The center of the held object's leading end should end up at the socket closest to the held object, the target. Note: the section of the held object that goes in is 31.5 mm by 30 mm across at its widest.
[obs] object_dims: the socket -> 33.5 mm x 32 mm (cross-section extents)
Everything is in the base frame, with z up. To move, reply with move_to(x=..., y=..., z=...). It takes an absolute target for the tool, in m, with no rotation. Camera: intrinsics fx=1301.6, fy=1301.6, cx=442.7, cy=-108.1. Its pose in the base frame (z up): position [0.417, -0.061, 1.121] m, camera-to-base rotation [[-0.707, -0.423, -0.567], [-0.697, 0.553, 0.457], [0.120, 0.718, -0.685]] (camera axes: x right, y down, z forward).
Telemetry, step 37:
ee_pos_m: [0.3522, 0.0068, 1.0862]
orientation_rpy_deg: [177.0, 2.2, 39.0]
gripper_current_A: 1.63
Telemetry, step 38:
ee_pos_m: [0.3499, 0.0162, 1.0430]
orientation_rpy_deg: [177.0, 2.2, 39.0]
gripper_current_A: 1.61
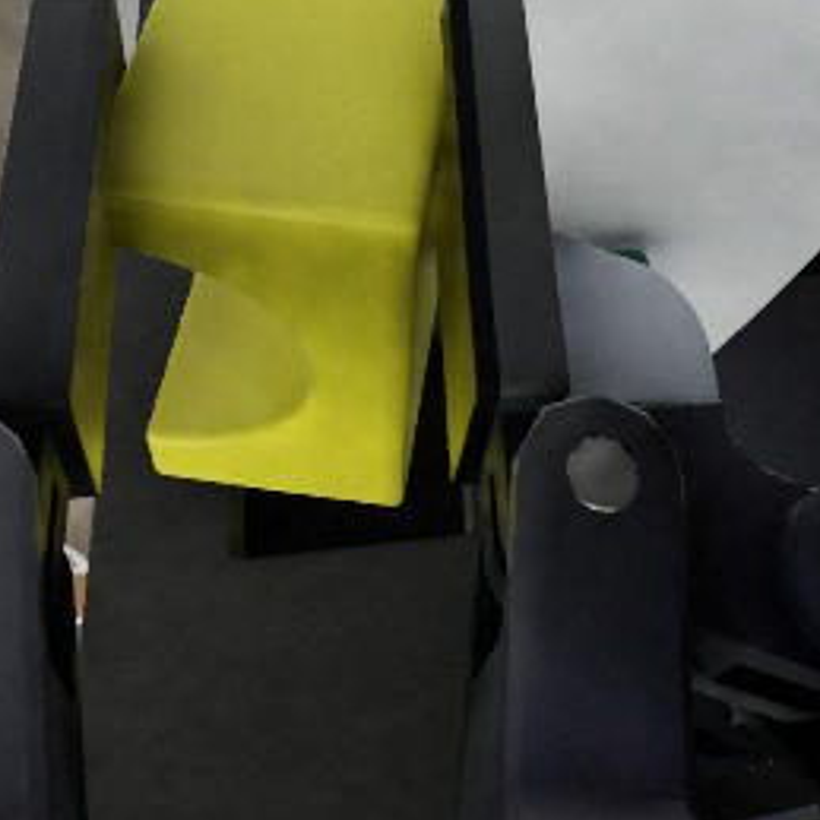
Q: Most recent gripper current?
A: 1.61 A
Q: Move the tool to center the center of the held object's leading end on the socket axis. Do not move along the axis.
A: move_to(x=0.3464, y=0.0129, z=1.0422)
